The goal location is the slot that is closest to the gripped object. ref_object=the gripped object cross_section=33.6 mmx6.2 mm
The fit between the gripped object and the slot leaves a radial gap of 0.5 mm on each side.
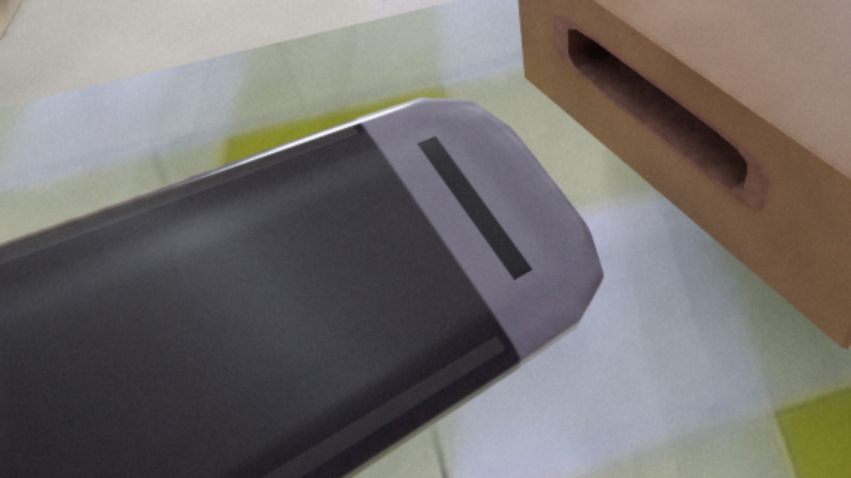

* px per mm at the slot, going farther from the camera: 4.2
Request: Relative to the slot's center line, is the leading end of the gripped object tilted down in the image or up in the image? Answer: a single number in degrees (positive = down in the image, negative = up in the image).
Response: 1
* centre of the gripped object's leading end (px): [546, 183]
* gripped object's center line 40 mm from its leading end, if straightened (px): [140, 387]
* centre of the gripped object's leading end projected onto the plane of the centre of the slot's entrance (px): [645, 134]
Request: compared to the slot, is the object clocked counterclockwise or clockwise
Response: clockwise
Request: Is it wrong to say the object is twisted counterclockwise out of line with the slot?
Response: Yes
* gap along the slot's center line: 15.3 mm
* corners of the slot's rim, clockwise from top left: [567, 20], [750, 156], [741, 200], [568, 63]
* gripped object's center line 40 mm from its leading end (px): [137, 381]
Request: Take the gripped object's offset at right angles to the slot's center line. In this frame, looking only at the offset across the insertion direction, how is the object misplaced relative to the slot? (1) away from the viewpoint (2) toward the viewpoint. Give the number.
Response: 1
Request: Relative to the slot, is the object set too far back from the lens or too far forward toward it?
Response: Too far back from the lens, 3.9 mm.
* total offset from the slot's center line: 5.1 mm
